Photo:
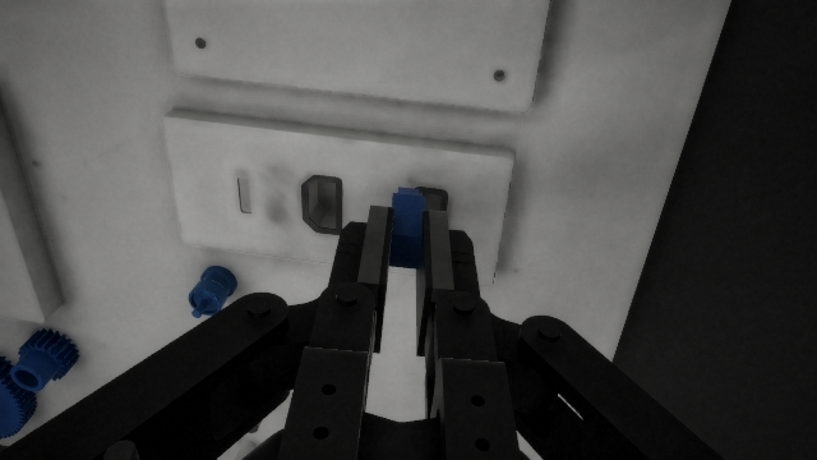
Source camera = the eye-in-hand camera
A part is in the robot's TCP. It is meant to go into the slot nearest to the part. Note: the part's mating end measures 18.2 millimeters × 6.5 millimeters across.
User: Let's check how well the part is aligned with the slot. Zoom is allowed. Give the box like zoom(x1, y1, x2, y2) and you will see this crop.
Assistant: zoom(320, 120, 510, 310)
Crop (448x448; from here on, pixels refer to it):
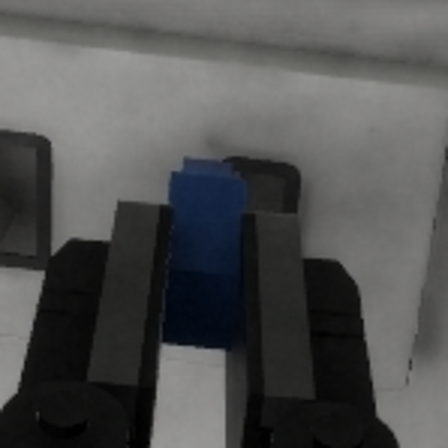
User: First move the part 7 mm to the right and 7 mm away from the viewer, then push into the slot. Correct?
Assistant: No. Tilt the part's tail end 6° to the left and 10° away from the viewer, pivoting on its leading end. Then make that move, and slide it straight in.
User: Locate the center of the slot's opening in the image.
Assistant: (253, 232)
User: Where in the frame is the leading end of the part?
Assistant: (200, 223)
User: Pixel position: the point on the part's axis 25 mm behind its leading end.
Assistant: (199, 304)
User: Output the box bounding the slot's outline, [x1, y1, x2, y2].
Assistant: [223, 170, 285, 292]
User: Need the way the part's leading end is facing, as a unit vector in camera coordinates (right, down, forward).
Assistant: [0.00, -0.40, 0.92]
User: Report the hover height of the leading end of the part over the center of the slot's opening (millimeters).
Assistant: 13 mm
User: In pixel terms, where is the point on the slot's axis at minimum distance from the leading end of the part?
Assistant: (241, 280)
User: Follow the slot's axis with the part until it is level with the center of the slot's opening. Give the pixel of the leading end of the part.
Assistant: (214, 177)
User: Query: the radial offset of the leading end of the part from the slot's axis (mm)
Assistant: 10 mm
